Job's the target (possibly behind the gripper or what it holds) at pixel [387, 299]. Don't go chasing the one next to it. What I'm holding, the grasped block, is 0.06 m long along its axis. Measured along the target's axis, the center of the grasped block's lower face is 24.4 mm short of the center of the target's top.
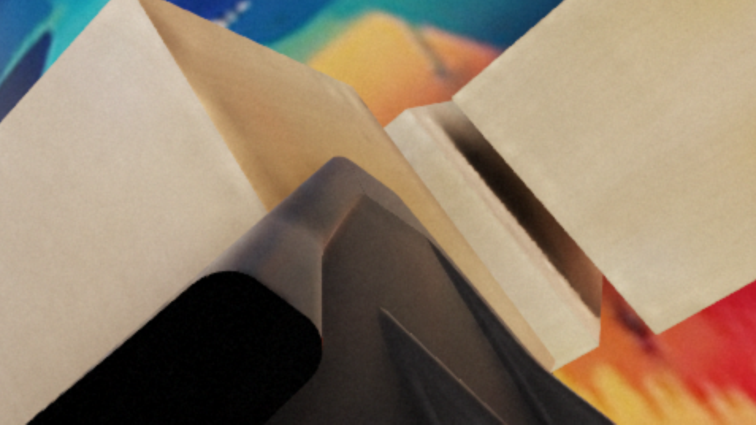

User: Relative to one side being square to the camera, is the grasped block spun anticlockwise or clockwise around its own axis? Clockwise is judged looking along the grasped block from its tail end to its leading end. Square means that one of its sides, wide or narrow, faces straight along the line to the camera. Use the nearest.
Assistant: Anticlockwise
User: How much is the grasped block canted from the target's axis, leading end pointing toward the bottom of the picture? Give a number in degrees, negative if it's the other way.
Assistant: 12
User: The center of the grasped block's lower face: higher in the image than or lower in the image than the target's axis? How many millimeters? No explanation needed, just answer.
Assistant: 6.4 mm higher
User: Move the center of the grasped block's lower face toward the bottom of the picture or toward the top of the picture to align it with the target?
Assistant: Down
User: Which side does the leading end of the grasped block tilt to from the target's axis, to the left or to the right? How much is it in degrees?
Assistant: 2° right
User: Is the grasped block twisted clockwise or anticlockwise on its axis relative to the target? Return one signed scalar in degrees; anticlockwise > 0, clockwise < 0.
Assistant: 1
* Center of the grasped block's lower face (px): (319, 303)
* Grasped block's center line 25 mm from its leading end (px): (245, 324)
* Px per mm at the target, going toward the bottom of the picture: 4.5
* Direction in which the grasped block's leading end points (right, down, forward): [0.47, 0.10, 0.87]
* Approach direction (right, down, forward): [0.45, -0.10, 0.89]
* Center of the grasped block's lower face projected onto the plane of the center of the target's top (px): (365, 266)
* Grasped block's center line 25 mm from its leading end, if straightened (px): (248, 359)
